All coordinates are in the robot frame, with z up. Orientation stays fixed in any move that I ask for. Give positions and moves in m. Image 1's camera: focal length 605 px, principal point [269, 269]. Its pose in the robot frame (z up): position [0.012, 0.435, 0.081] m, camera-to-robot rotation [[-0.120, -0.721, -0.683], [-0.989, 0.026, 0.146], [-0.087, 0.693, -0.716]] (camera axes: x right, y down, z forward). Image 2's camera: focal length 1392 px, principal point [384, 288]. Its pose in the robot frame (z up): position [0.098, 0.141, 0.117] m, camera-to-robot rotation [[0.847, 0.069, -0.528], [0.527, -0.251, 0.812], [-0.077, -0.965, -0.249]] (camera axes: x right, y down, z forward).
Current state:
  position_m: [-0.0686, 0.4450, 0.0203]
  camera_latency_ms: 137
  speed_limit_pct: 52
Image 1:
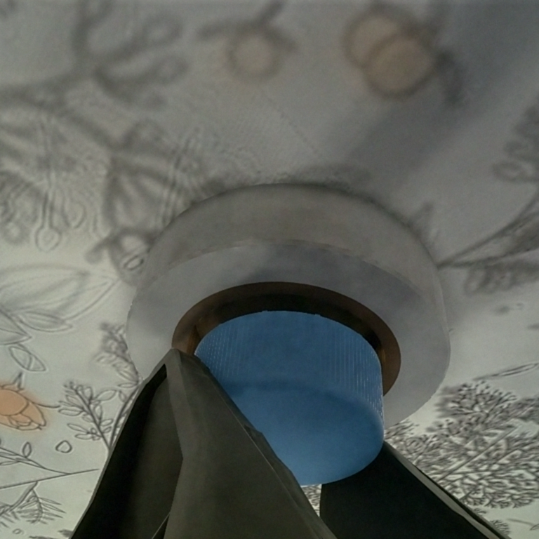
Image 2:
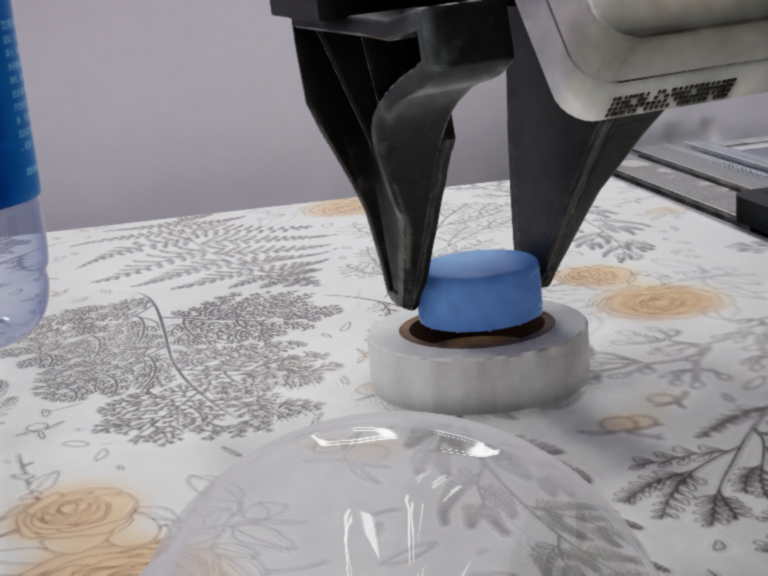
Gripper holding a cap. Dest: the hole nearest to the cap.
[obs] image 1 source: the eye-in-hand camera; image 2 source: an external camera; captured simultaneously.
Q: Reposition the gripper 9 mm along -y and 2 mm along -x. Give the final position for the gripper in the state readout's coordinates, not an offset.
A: [-0.0706, 0.4360, 0.0203]
